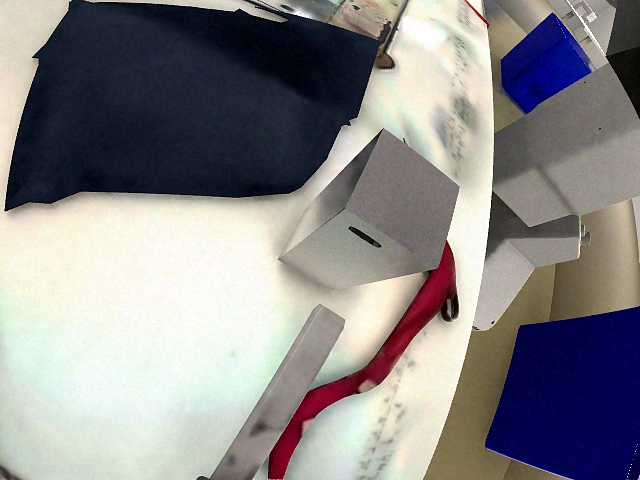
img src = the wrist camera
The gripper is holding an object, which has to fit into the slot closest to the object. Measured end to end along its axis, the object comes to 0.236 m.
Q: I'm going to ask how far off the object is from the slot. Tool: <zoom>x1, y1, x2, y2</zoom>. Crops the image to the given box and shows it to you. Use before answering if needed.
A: <zoom>220, 140, 520, 440</zoom>
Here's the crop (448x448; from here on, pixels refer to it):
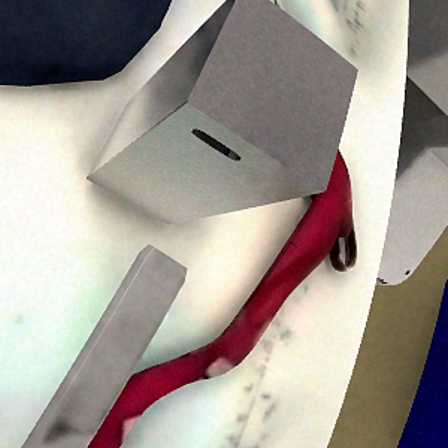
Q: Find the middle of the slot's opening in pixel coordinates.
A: (216, 145)
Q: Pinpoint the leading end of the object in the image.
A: (168, 257)
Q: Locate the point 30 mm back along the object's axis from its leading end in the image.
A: (92, 385)
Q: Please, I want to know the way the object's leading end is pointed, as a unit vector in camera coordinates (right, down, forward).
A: [0.49, -0.79, 0.36]
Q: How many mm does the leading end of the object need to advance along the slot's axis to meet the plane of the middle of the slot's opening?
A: 26.7 mm
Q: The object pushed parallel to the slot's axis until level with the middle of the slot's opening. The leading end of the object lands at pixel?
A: (217, 146)
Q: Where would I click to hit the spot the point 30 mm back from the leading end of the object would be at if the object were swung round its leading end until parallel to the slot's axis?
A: (104, 391)
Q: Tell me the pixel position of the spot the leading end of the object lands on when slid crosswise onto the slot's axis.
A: (167, 256)
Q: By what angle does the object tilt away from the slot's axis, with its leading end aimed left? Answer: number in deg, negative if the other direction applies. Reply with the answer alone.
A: -5
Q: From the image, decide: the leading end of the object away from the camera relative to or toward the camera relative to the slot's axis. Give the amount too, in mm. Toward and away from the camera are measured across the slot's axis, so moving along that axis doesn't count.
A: away, 0.7 mm
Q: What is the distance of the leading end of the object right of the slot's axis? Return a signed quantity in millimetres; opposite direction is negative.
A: 0.2
